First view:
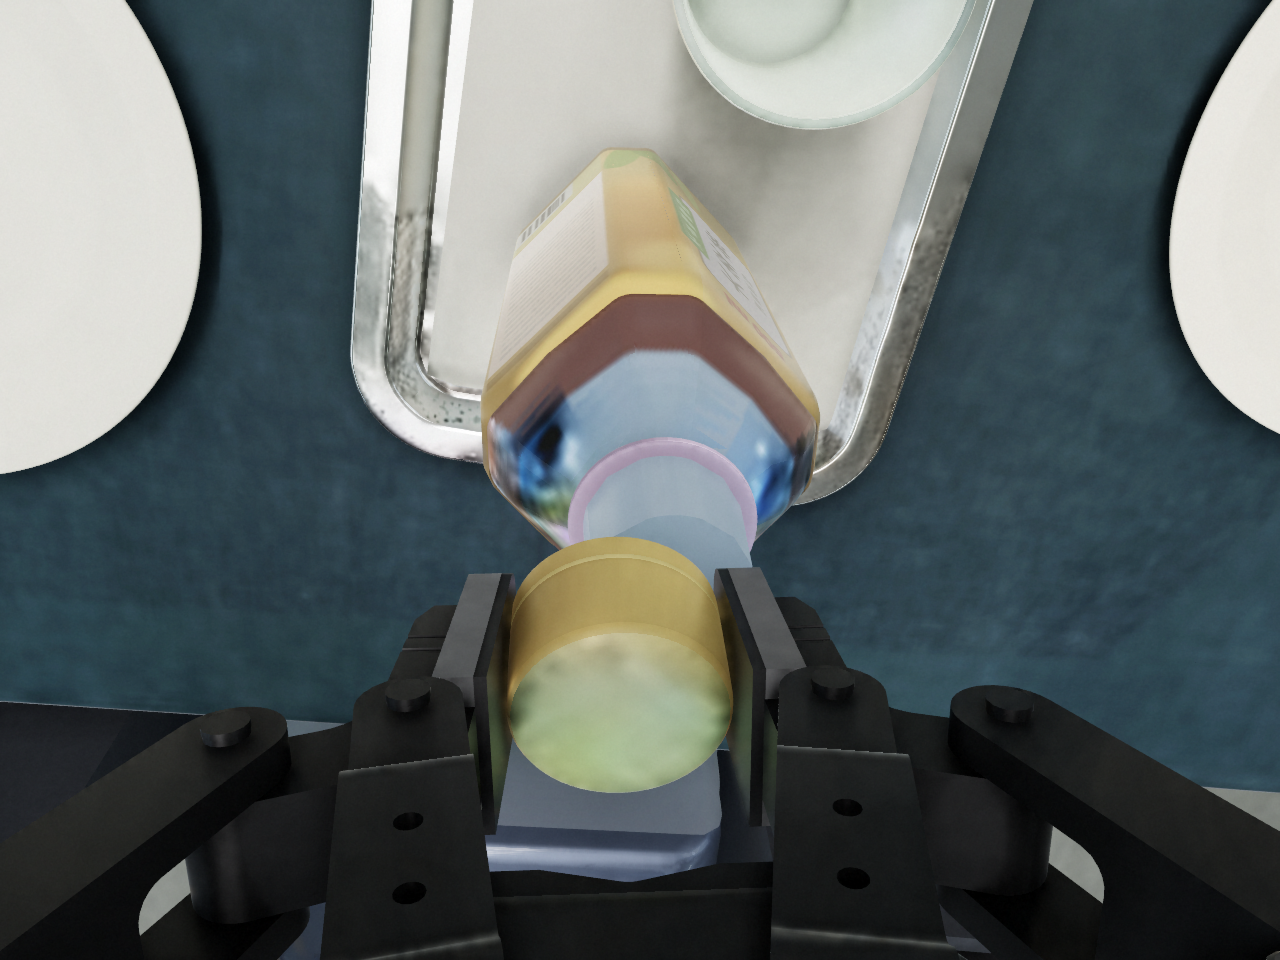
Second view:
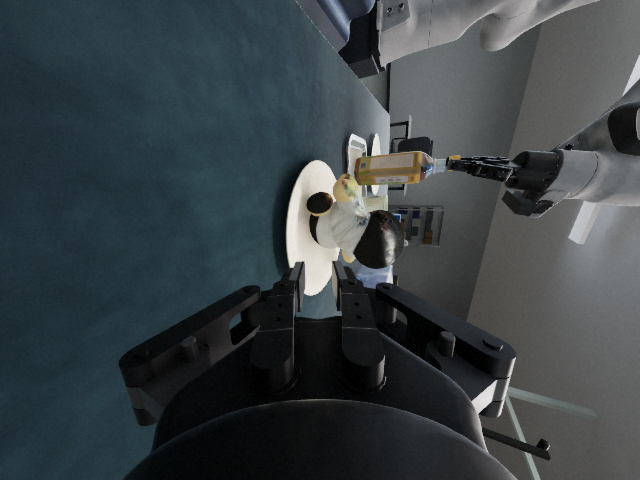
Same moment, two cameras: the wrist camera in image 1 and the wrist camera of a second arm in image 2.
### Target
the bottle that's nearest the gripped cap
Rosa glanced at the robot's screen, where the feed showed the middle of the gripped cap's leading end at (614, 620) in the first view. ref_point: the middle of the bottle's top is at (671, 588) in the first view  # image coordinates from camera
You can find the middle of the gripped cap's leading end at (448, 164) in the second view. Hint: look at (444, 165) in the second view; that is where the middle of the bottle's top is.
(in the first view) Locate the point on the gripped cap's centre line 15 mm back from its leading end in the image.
(618, 688)

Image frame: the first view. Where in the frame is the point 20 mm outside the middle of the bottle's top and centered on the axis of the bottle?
(680, 664)

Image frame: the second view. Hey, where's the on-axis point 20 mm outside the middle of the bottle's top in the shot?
(455, 164)

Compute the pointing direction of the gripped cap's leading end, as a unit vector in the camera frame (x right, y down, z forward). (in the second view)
[-0.89, -0.01, 0.45]

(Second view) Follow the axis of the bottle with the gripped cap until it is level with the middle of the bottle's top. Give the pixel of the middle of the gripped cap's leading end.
(444, 164)

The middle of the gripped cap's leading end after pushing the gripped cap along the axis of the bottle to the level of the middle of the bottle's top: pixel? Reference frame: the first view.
(614, 592)

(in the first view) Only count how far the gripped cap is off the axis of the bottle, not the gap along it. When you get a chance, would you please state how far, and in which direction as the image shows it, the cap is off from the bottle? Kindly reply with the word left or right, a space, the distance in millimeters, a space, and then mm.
left 9.3 mm

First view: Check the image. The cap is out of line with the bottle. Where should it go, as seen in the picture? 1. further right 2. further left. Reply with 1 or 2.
1

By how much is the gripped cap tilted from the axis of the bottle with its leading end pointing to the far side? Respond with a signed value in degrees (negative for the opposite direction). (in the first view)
-5

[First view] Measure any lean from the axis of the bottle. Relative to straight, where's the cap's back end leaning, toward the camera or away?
It's leaning away from the camera.
